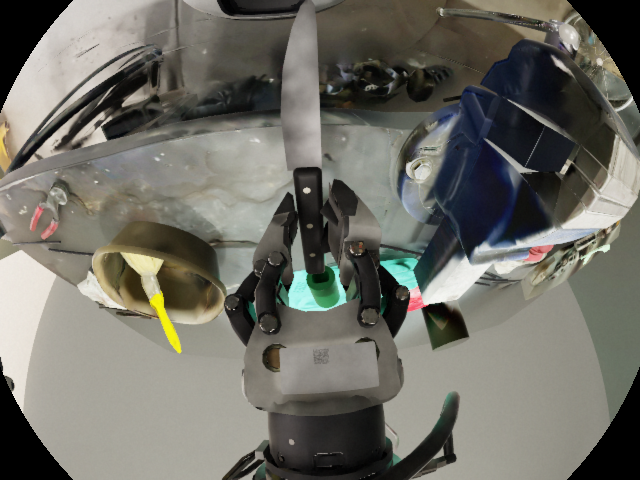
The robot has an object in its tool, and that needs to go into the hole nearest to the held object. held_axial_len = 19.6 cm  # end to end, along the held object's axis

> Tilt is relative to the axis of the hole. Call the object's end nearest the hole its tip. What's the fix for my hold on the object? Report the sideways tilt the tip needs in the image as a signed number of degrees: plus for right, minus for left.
9°

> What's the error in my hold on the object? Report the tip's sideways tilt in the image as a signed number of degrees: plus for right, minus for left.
-9°

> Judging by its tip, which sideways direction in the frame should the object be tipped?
Right

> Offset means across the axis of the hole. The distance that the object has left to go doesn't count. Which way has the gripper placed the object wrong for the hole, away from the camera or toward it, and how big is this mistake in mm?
Toward the camera, 8 mm.

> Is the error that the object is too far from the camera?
No
